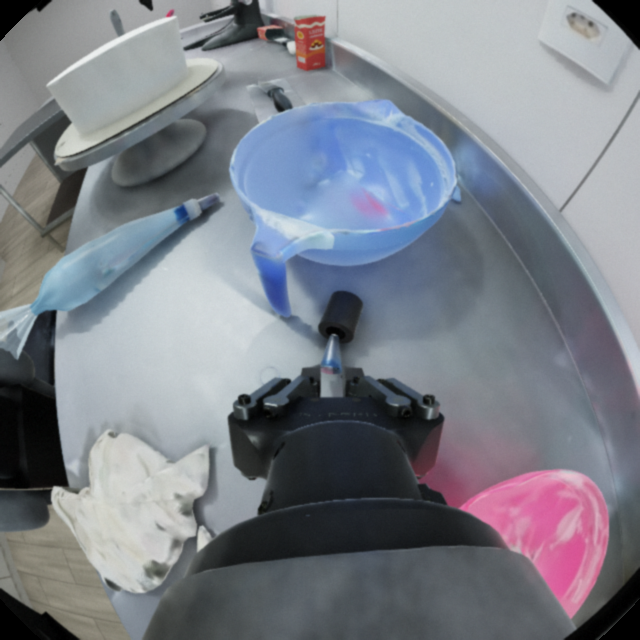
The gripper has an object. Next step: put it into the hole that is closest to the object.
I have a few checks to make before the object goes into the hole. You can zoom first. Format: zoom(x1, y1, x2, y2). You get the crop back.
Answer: zoom(290, 300, 390, 400)
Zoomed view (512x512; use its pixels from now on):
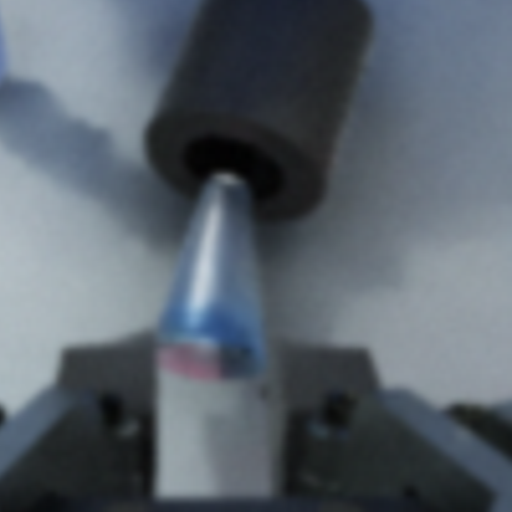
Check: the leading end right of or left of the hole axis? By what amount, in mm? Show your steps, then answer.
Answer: Leading end at (228, 177), hole at (233, 168)
Gap along the axis ≈ 1.7 mm
Pushed straight in, it lands at (231, 168)
Its miss has a component of 1.9 px left
Scale that way ≈ 6.33 px/mm
Offset = 1.9 / 6.33 = 0.3 mm
So: 0.3 mm left
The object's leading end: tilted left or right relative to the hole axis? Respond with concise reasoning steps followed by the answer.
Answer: Leading end at (228, 177)
30 mm back along its center line: (207, 358)
If it were straight, that would be at (168, 341)
The difference has a component of 43.1 px right
At about 6.74 px/mm, that's 43.1 / 6.74 = 6.4 mm
Its tail end leans asin(6.4 / 30) = 12° that way, so its leading end points left
So: Left
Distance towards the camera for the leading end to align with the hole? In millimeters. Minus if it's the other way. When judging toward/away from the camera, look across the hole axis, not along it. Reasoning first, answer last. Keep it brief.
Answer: Leading end at (228, 177), hole at (233, 168)
Gap along the axis ≈ 1.7 mm
Pushed straight in, it lands at (231, 168)
Its miss has a component of 0.4 px away from the camera
Scale that way ≈ 3.31 px/mm
Offset = 0.4 / 3.31 = 0.1 mm
So: 0.1
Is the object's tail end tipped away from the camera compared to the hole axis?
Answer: Yes
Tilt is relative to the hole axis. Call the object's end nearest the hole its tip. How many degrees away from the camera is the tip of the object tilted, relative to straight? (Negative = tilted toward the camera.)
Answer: -6°
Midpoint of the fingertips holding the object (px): (206, 346)
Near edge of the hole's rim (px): (243, 141)
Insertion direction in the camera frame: [0.32, -0.78, 0.54]
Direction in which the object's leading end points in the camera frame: [0.12, -0.88, 0.46]
